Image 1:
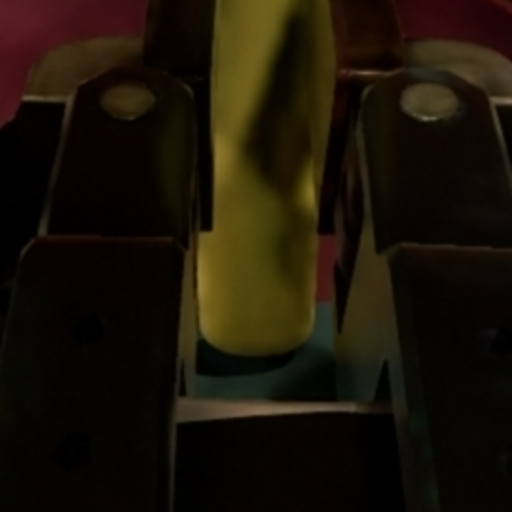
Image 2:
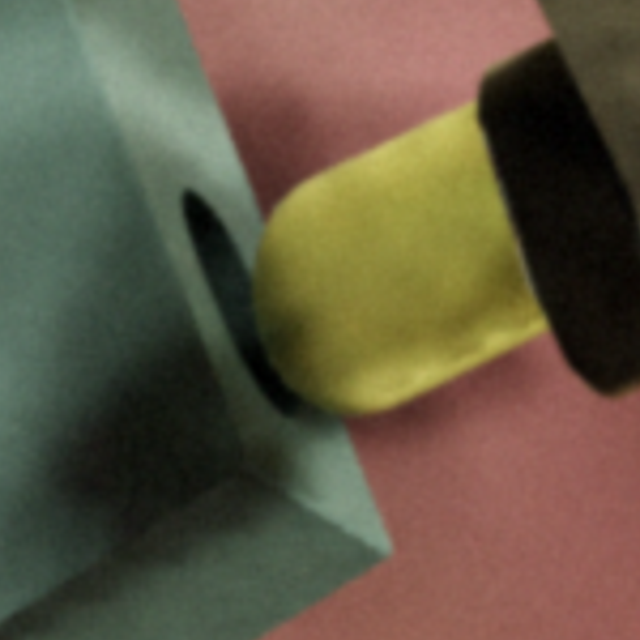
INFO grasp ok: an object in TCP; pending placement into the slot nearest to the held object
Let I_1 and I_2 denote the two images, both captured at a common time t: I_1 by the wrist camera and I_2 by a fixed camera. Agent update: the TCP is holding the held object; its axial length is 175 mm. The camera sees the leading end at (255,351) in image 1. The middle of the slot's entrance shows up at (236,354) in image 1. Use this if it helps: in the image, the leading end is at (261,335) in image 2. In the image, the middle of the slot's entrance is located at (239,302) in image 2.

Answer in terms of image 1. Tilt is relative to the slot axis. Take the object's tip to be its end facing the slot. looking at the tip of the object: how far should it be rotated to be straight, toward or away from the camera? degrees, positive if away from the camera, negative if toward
+2.2°
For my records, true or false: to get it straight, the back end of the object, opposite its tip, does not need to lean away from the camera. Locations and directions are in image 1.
True
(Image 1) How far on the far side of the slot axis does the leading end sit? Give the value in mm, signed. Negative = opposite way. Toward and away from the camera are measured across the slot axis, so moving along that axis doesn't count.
0
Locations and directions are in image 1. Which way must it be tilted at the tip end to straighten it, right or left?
right
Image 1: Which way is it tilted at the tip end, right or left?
left
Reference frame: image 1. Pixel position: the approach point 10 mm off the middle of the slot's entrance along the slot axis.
(230,320)
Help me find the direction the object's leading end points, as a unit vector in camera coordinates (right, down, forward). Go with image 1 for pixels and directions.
[0.05, 0.70, 0.72]
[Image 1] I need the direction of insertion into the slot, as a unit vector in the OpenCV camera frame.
[0.15, 0.66, 0.74]
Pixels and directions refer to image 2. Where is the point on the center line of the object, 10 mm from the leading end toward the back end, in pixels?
(374,281)
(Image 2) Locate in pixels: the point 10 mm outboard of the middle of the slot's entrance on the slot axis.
(344,235)
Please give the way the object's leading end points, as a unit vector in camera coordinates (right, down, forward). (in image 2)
[-0.84, 0.40, 0.37]
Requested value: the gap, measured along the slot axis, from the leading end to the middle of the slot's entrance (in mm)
1
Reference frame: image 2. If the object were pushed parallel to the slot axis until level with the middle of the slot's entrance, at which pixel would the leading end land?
(254,340)
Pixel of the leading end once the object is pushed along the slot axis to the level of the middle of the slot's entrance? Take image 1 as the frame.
(255,353)
